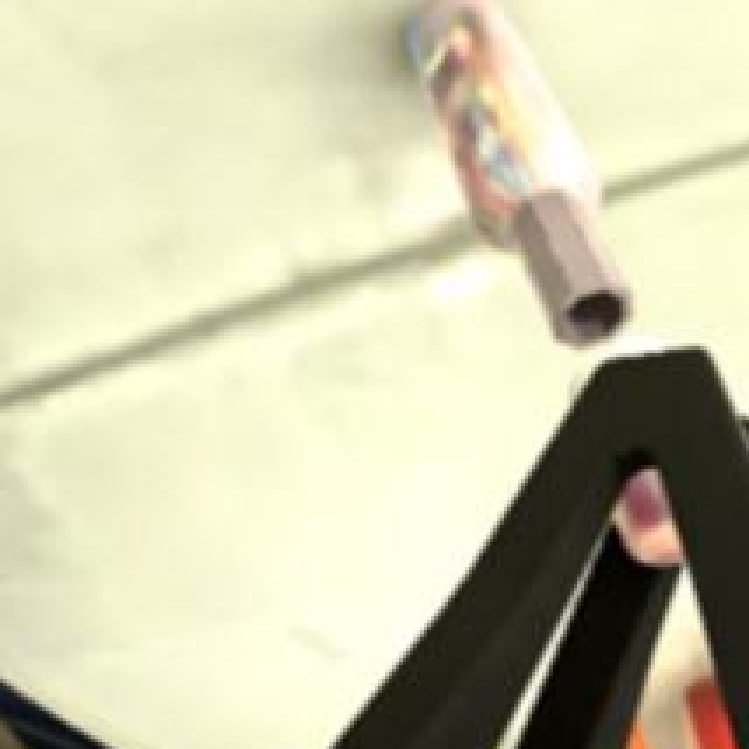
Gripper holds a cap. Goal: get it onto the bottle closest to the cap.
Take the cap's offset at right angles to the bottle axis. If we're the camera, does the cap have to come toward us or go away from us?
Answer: toward us
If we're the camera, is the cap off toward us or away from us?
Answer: away from us
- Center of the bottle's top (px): (593, 317)
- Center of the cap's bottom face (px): (622, 377)
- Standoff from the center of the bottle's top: 9.5 mm
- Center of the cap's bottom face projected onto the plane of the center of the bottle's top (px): (599, 330)
